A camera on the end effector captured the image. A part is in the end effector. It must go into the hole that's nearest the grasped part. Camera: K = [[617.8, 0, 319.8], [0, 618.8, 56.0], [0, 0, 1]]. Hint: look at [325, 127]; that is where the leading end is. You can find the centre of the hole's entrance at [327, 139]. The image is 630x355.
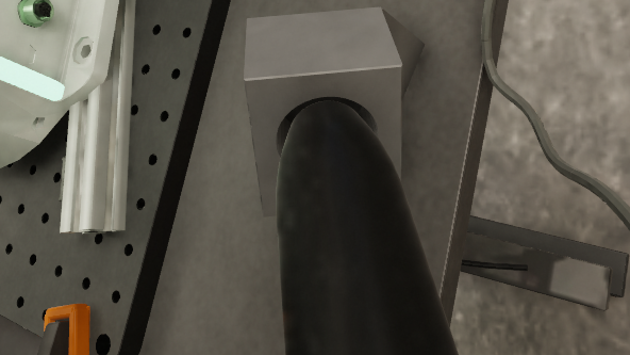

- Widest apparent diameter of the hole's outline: 103 px
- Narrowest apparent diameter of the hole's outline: 82 px
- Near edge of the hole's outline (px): [321, 97]
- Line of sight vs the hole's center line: 38°
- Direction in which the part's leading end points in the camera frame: [-0.11, -0.52, 0.85]
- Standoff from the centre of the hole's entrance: 12.1 mm
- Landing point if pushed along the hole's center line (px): [322, 108]
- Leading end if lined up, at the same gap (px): [330, 160]

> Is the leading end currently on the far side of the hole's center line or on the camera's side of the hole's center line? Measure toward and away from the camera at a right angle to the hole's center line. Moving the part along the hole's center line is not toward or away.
Camera's side

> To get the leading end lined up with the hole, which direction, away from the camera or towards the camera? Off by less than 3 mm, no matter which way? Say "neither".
Away

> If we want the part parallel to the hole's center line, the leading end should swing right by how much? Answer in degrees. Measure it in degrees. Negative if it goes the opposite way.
1

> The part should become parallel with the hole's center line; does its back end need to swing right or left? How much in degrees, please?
Left, 1°

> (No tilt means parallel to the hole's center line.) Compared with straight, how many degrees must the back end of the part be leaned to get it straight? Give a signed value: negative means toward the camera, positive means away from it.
-2°

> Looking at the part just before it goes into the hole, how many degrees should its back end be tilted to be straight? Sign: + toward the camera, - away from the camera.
+2°
